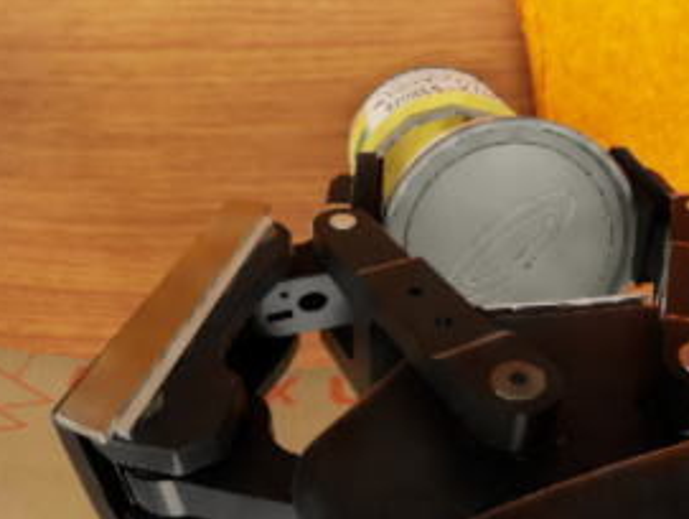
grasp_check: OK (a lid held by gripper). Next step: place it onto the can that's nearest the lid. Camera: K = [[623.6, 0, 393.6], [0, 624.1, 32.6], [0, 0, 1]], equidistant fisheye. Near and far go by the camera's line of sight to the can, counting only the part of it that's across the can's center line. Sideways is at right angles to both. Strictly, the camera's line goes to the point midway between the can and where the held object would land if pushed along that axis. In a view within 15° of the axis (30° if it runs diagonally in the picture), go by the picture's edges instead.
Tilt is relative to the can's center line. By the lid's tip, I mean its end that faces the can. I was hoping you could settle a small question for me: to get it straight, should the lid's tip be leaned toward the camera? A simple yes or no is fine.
Yes
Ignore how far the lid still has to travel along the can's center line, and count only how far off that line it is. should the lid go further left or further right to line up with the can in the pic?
further left
